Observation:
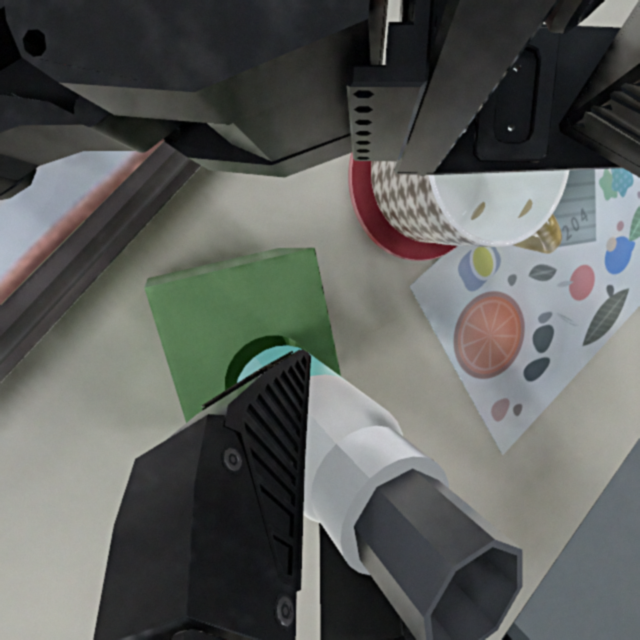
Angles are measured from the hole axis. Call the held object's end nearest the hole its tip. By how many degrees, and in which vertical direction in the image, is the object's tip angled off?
5° up
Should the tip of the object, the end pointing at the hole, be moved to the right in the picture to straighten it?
Yes
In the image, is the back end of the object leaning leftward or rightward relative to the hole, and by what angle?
Rightward, 5°
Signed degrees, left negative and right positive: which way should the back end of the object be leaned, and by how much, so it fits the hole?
-5°
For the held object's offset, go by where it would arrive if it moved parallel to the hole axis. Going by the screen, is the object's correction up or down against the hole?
The correction is up on the screen.
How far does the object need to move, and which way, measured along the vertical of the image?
1.7 mm toward the top
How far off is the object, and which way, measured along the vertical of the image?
1.7 mm toward the bottom
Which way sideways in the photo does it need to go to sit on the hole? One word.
left
